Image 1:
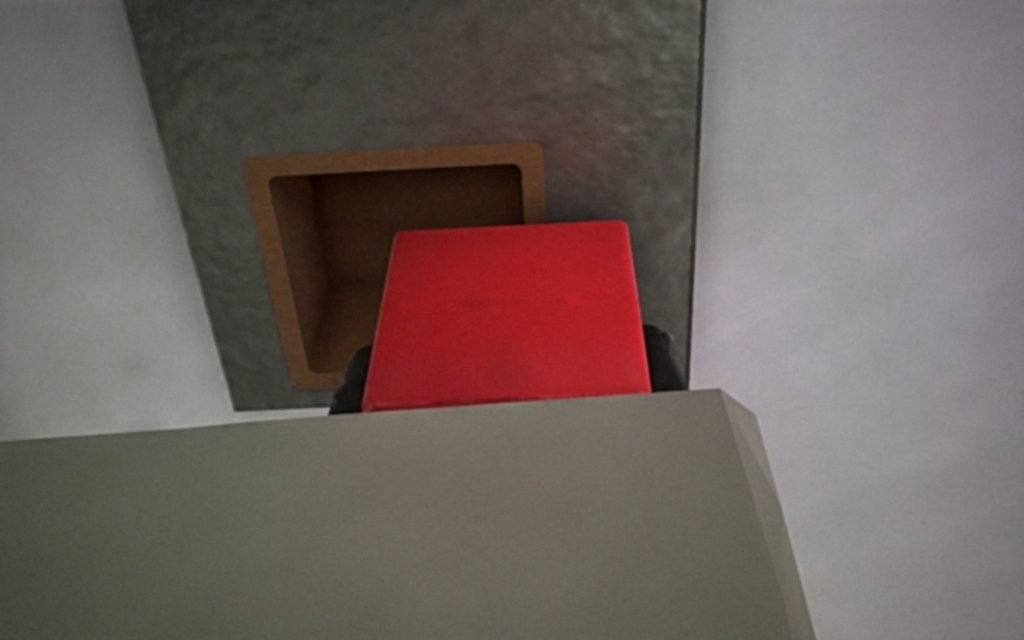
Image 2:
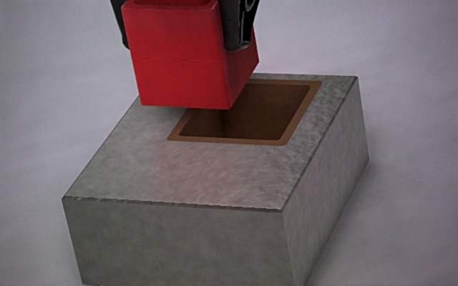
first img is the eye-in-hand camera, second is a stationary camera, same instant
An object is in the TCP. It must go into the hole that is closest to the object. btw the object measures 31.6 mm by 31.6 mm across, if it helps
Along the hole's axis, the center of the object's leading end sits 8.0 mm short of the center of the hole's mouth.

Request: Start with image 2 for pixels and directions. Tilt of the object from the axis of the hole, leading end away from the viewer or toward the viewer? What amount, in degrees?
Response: 1 deg away
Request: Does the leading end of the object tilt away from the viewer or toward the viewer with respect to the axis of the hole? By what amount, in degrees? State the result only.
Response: 1 deg away
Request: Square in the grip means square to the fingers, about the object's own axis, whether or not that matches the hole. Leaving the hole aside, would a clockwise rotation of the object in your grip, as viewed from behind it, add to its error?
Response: Yes
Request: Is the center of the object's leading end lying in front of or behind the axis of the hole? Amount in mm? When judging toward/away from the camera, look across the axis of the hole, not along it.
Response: 10 mm behind
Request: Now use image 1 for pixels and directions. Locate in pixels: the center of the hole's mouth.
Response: x=408, y=275
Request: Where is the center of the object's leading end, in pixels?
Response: x=517, y=321
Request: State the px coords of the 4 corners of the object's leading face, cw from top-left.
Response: x=393, y=231, x=627, y=219, x=628, y=401, x=419, y=410
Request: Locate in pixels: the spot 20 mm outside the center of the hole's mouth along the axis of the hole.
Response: x=396, y=360
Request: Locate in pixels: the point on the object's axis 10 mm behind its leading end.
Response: x=516, y=364
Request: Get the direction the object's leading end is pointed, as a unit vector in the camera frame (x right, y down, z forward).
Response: [0.01, -0.58, 0.81]
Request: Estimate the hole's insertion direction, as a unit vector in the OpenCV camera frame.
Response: [0.00, -0.59, 0.81]
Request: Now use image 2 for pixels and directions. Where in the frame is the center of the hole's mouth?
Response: x=245, y=110
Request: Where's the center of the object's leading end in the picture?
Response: x=200, y=82
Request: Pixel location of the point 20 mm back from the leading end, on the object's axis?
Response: x=190, y=30
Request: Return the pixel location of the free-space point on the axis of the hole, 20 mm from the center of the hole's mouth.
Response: x=236, y=57
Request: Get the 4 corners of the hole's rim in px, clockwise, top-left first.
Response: x=214, y=82, x=312, y=85, x=279, y=140, x=177, y=135
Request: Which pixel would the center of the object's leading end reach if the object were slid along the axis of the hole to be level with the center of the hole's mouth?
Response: x=204, y=103
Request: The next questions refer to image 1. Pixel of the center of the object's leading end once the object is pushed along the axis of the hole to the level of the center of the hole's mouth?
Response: x=517, y=289
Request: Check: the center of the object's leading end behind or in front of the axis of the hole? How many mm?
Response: 1 mm behind
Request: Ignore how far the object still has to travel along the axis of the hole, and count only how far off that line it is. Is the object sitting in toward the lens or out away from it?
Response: out
